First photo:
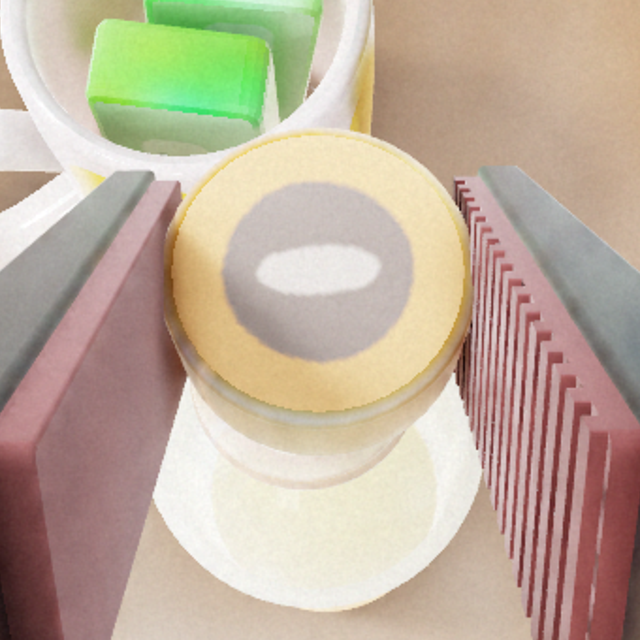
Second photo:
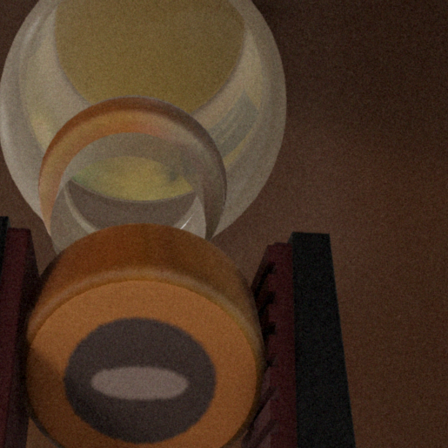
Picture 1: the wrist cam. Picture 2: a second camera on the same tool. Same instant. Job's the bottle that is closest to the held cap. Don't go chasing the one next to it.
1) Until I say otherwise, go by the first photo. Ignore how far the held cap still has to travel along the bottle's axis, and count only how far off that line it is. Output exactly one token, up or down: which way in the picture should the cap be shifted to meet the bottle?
up
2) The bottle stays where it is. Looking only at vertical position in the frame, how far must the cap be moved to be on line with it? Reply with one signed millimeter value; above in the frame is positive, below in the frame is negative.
+3 mm
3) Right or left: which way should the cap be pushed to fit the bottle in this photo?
It should be pushed to the left.
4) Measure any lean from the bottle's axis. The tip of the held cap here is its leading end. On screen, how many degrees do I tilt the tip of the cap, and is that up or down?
2.5°, up
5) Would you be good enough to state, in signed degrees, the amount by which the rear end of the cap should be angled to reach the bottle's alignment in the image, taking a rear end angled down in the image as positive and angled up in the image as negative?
+2.5°
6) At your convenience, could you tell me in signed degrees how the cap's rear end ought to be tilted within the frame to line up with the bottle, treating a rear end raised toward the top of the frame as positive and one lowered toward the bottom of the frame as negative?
-2.5°
